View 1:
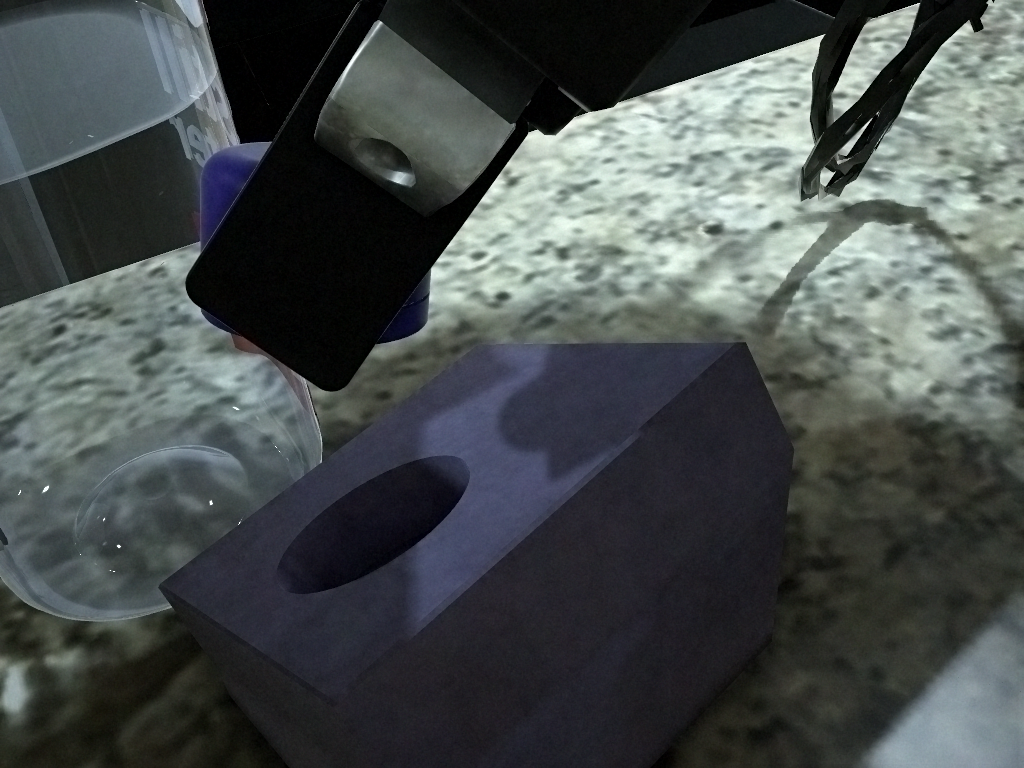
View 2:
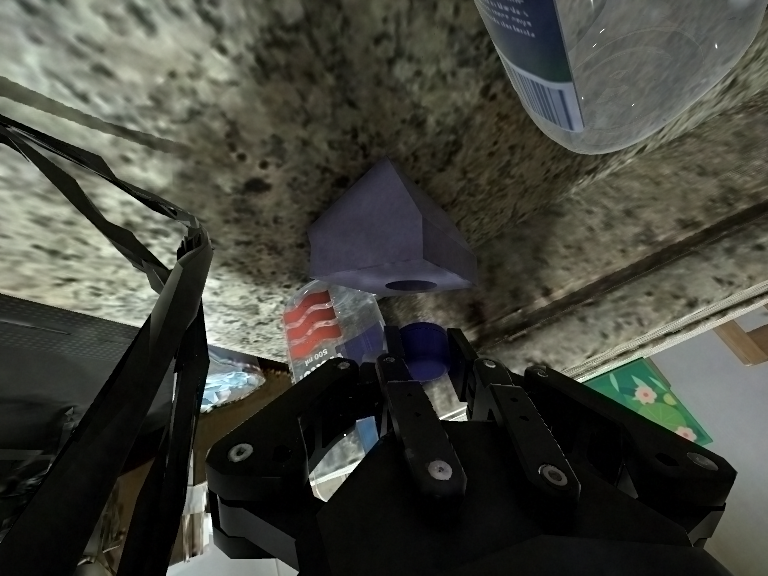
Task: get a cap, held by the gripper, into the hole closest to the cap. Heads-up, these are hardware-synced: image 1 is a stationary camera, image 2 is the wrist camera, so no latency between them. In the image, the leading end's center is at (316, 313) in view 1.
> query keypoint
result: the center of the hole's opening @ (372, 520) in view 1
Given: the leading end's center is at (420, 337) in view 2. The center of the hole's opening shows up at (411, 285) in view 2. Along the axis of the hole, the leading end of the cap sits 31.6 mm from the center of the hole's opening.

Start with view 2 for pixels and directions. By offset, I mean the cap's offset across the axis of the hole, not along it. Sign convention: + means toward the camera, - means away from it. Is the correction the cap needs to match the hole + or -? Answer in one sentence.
The correction is -.
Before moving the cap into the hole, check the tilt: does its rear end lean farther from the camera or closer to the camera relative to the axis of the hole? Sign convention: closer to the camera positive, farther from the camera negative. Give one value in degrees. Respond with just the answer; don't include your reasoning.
32.2
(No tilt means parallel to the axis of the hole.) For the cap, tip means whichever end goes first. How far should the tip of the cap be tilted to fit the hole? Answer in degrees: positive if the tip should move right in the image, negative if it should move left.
+3.0°
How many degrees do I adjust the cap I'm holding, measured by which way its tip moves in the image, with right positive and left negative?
3.0°
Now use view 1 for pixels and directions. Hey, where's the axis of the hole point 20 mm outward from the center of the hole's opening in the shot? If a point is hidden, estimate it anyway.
(301, 407)
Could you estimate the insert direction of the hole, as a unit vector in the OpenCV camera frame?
[0.45, 0.83, 0.32]
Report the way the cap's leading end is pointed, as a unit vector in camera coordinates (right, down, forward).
[-0.09, 0.94, 0.33]
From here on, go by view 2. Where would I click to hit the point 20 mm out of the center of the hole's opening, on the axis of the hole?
(411, 318)
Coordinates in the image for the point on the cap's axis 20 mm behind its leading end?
(423, 369)
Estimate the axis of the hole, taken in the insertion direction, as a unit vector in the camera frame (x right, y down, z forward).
[0.01, -0.98, 0.20]
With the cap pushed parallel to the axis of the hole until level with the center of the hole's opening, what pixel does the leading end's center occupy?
(419, 282)
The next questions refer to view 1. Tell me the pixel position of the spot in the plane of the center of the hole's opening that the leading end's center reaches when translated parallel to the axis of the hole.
(431, 504)
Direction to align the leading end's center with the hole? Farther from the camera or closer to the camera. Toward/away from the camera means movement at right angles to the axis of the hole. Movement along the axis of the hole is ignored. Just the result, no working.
Farther
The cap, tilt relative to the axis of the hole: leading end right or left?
Left
